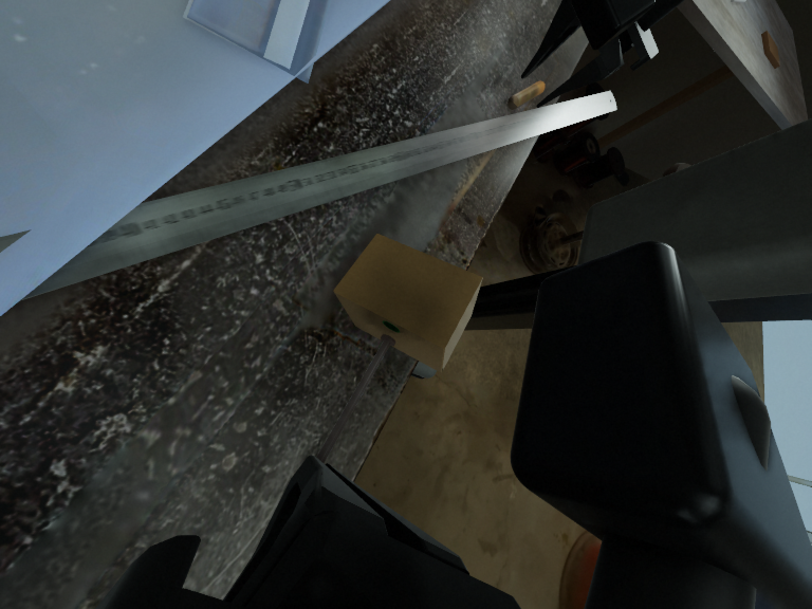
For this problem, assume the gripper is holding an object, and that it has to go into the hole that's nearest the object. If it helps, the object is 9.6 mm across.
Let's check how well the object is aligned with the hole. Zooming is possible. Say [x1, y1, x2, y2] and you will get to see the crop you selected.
[330, 280, 440, 390]
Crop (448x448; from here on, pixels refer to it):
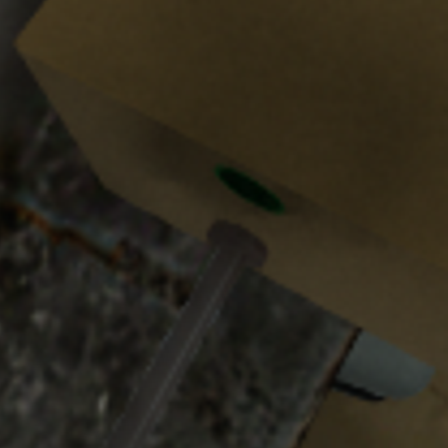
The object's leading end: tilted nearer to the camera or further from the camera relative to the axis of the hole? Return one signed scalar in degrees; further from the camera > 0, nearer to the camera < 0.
9
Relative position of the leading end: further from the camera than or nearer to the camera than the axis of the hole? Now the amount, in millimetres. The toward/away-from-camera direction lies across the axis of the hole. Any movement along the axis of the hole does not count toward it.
Can't tell exactly from this view: probably between 1.0 mm nearer and 9.0 mm further. A closer look or another angle would help.
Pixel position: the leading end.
[243, 234]
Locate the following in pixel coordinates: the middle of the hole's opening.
[249, 190]
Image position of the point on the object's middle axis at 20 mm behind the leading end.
[176, 353]
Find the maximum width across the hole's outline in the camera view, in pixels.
73
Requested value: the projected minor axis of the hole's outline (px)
19
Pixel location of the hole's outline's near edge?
[254, 181]
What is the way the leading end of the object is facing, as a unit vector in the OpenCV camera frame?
[0.43, -0.76, 0.49]
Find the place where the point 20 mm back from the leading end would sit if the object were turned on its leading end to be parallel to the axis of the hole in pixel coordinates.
[168, 353]
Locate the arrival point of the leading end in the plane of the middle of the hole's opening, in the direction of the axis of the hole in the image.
[261, 204]
